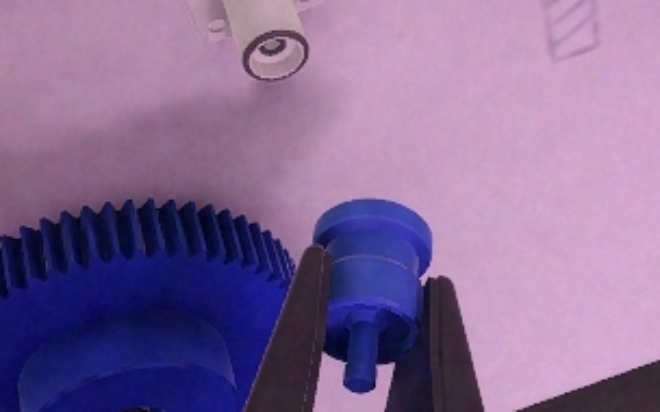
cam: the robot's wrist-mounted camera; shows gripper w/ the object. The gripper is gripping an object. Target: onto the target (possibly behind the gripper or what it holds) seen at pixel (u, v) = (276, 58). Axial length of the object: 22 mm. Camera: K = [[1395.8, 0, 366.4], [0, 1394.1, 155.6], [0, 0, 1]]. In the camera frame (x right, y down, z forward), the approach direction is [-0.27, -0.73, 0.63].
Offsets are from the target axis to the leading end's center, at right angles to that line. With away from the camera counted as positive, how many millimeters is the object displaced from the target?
17 mm

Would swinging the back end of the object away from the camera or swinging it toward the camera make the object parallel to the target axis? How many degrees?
away, 7°

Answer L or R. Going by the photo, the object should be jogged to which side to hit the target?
L
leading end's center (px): (373, 235)
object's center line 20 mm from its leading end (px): (361, 368)
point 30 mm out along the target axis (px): (341, 248)
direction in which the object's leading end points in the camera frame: [0.07, -0.72, 0.69]
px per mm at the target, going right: 8.2
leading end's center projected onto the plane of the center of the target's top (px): (337, 134)
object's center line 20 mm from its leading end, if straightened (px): (421, 368)
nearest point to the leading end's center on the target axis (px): (312, 162)
